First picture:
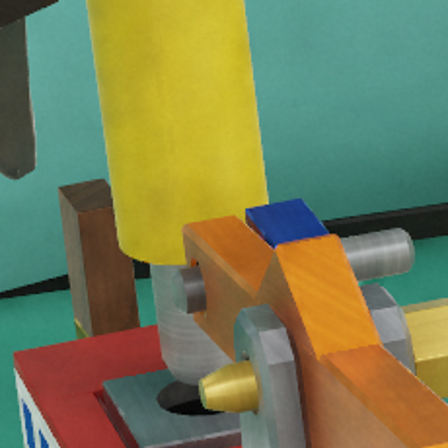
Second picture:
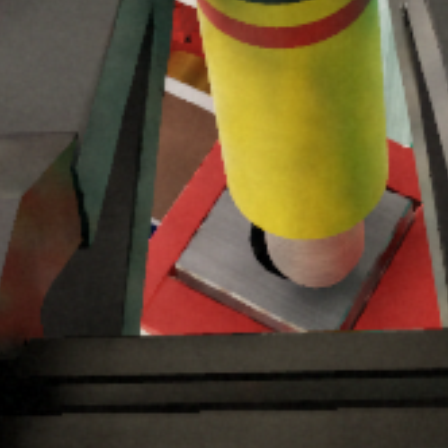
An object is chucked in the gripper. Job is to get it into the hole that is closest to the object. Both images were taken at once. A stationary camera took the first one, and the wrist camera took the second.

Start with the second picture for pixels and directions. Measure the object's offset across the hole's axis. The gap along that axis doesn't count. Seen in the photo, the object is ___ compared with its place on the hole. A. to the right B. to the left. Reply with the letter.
A

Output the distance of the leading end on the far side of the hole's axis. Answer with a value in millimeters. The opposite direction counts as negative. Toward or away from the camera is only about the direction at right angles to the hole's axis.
-4.1

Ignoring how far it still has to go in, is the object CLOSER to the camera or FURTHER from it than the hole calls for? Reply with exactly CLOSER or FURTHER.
CLOSER

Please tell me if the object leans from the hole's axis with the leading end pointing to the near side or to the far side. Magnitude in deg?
1 degree to the near side
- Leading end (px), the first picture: [212, 368]
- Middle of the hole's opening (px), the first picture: [207, 394]
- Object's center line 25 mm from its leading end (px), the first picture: [191, 210]
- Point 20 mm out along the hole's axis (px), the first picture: [192, 266]
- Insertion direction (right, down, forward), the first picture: [0.12, 0.93, 0.34]
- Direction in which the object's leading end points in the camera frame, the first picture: [0.14, 0.93, 0.34]
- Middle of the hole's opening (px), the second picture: [299, 234]
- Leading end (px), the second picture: [316, 251]
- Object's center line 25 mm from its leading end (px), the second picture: [305, 152]
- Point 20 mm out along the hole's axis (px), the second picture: [289, 159]
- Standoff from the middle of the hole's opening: 2.0 mm
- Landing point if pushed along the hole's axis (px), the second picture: [317, 258]
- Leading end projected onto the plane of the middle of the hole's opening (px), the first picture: [213, 381]

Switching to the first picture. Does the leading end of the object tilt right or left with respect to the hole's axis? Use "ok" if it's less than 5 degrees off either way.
ok

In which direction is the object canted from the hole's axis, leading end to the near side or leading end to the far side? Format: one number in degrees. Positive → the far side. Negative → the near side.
0
